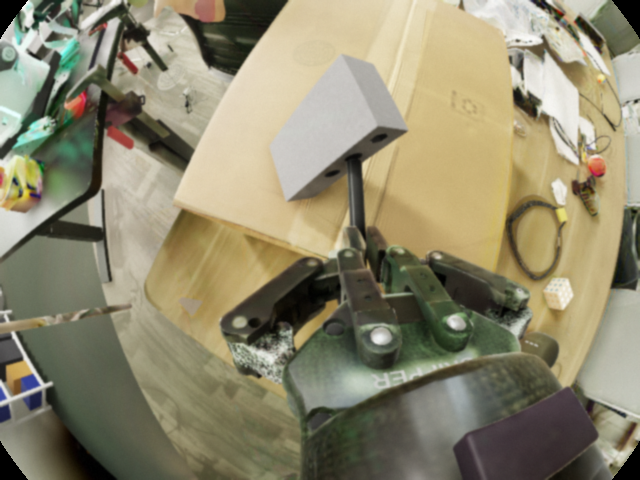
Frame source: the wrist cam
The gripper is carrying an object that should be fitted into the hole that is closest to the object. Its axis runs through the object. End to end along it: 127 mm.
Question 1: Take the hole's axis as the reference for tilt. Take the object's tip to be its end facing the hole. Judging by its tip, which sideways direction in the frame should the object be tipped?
Left

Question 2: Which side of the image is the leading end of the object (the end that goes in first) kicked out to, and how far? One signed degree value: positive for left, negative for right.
-16.3°
